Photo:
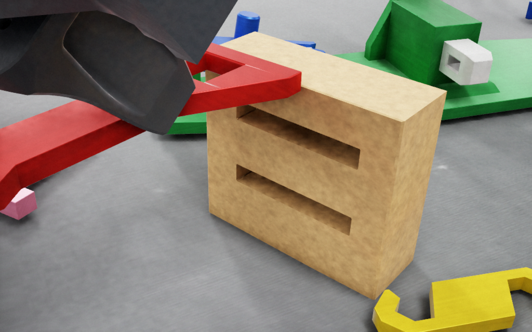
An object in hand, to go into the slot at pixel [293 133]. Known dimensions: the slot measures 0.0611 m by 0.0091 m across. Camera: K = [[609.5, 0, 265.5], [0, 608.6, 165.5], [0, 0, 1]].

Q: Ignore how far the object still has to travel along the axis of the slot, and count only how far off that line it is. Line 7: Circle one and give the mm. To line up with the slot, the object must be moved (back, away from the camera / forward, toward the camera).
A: Forward, toward the camera, 5.3 mm

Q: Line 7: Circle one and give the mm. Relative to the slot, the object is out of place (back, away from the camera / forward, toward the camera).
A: Back, away from the camera, 5.3 mm

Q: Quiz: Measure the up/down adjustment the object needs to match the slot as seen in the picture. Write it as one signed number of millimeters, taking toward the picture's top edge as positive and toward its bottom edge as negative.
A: -34.9 mm
